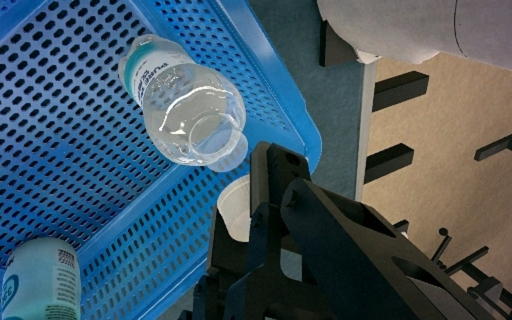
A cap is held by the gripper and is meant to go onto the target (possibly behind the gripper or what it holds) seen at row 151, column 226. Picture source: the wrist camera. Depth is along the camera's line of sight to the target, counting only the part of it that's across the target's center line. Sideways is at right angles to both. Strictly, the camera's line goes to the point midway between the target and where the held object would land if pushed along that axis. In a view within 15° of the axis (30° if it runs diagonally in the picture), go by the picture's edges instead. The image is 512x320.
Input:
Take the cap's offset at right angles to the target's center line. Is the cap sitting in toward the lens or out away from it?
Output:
in
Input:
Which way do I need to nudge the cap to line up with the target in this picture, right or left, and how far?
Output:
Right, 4 mm
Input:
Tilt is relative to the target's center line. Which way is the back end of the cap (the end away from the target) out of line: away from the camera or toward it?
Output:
Away from the camera
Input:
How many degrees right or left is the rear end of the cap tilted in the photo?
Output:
14° left.
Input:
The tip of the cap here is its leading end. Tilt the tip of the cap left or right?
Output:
Left
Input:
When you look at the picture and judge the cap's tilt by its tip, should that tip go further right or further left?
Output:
The tip should go further left.
